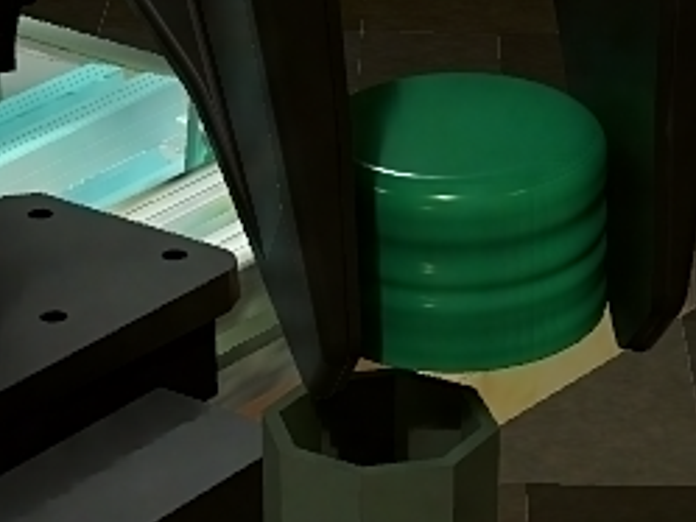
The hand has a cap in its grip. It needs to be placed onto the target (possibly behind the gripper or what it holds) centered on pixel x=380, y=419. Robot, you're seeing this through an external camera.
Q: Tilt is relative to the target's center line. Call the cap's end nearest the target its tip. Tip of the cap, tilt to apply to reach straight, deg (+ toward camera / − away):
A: 3°
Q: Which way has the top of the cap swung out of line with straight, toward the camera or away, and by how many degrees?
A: Toward the camera, 3°
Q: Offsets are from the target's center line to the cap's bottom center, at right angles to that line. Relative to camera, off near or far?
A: Far
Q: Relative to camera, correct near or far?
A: Near
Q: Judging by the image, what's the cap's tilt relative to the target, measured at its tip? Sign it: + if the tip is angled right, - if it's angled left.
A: 2°
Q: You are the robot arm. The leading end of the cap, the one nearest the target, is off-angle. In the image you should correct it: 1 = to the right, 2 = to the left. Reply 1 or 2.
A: 2
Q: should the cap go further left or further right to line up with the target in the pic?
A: further left
